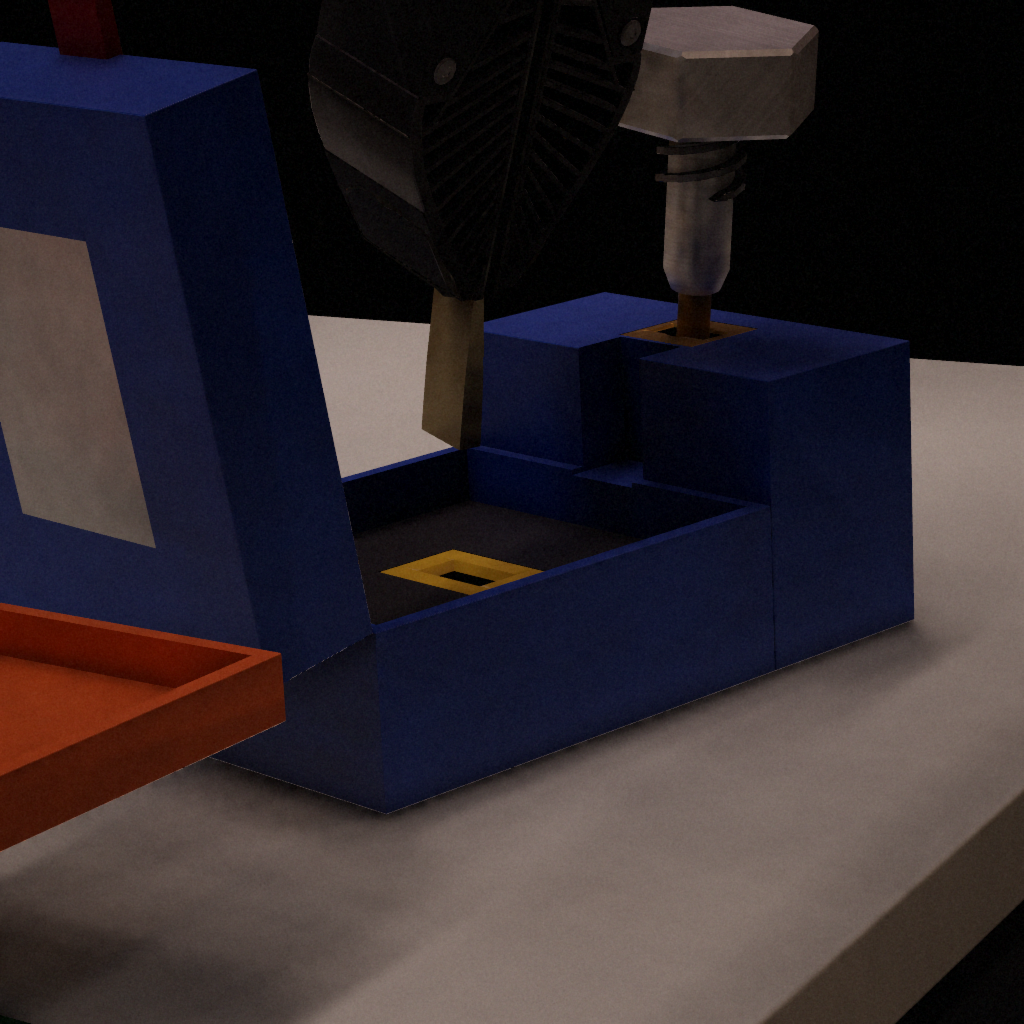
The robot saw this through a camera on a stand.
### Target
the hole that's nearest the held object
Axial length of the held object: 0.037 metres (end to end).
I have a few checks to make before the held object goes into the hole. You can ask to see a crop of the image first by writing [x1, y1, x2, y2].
[160, 250, 600, 690]
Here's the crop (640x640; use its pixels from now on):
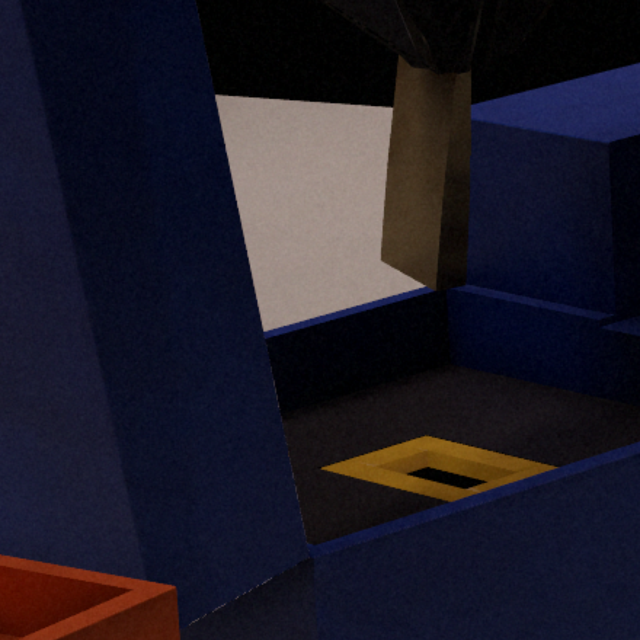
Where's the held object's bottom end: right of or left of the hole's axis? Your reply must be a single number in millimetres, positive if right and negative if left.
-1.5
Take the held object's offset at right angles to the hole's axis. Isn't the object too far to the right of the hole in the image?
No
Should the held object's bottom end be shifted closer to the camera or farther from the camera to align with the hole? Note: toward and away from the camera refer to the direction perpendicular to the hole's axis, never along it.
farther
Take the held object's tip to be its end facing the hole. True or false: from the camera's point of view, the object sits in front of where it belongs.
True
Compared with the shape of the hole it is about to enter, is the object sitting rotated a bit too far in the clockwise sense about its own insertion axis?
Yes
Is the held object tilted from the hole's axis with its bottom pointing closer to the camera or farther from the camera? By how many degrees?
farther, 7°
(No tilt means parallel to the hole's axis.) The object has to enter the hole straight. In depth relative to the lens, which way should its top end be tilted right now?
Away from the lens
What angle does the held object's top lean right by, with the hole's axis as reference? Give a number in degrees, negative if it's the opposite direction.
6
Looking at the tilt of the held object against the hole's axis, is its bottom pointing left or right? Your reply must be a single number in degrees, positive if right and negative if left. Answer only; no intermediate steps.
-6
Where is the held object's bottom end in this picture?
(422, 273)
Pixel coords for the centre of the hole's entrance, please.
(446, 469)
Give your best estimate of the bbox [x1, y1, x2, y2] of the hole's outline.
[380, 451, 512, 487]
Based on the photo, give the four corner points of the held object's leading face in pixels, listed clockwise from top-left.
(380, 260), (410, 254), (466, 285), (435, 292)
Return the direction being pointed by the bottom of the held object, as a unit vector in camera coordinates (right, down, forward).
[-0.06, 0.92, 0.38]
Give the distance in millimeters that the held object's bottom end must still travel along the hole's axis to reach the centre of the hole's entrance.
24.5 mm
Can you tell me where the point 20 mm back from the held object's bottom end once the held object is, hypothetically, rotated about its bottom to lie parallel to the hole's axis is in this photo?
(414, 107)
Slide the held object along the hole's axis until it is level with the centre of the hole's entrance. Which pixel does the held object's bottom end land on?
(433, 473)
